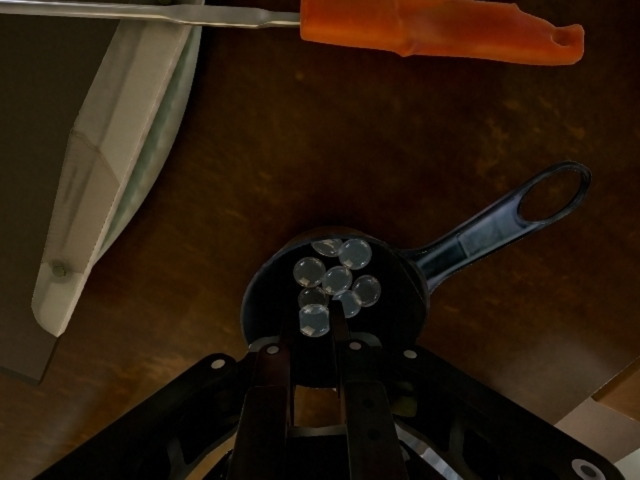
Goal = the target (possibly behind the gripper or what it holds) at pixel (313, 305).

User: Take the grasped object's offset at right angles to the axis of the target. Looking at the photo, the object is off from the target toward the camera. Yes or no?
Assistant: Yes
